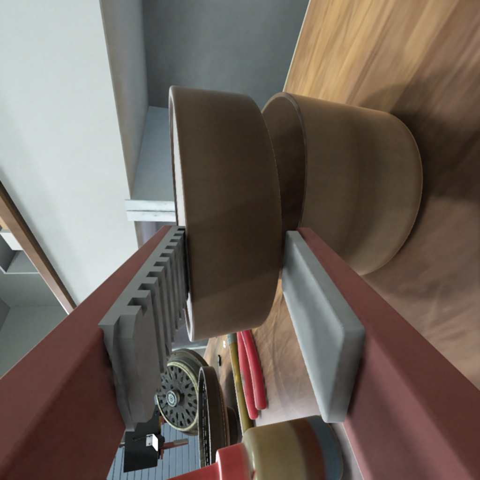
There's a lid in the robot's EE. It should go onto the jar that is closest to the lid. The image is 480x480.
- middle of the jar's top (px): (263, 191)
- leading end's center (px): (236, 216)
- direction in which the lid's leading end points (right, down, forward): [0.96, -0.08, 0.26]
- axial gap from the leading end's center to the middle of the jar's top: 20.3 mm
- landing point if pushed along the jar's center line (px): (277, 218)
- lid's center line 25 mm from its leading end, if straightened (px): (179, 214)
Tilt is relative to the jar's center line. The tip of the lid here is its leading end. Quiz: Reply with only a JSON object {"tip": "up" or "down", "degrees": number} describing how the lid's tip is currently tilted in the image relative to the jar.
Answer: {"tip": "up", "degrees": 5}
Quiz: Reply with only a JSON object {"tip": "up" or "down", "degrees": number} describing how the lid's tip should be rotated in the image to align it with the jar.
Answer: {"tip": "down", "degrees": 5}
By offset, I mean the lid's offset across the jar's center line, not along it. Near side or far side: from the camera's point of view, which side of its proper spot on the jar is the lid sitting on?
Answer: Near side
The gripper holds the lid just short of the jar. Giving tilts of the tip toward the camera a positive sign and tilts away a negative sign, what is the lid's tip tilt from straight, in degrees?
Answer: -2°
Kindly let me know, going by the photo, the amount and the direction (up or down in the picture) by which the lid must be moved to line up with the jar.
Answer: Up, 13.1 mm
